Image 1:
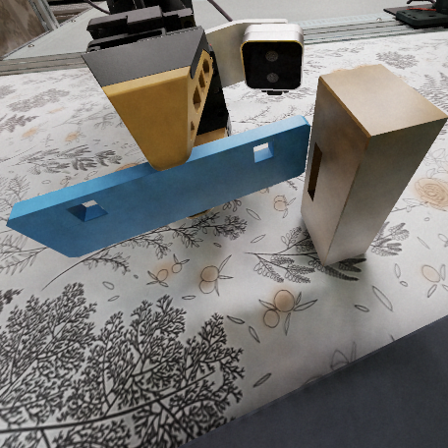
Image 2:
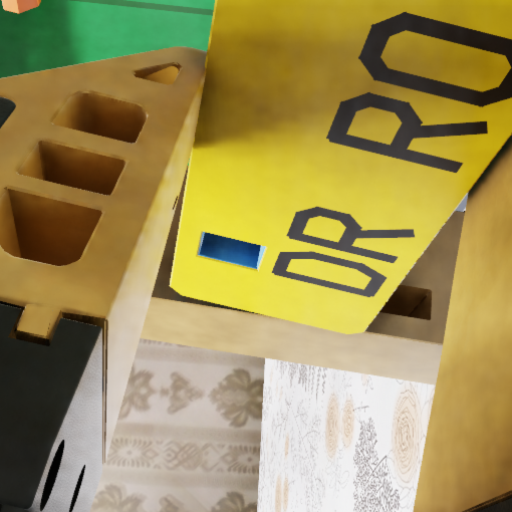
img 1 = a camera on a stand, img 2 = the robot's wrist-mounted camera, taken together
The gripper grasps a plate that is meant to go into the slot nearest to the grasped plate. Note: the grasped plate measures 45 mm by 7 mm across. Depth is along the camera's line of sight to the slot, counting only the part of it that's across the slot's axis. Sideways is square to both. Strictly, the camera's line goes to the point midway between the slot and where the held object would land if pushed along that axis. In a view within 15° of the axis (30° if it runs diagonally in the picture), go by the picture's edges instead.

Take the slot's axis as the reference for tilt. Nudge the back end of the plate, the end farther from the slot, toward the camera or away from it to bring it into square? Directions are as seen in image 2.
Toward the camera
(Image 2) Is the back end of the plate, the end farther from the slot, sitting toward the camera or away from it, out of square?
Away from it
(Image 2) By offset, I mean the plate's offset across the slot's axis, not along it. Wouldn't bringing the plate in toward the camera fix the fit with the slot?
No
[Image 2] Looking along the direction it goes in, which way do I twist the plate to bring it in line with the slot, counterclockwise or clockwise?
Twist it 4° counterclockwise.
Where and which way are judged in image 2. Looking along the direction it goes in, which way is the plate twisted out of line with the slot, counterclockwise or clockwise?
It's twisted 4° clockwise out of line.
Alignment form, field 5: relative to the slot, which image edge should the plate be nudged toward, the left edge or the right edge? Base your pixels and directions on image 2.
Right edge
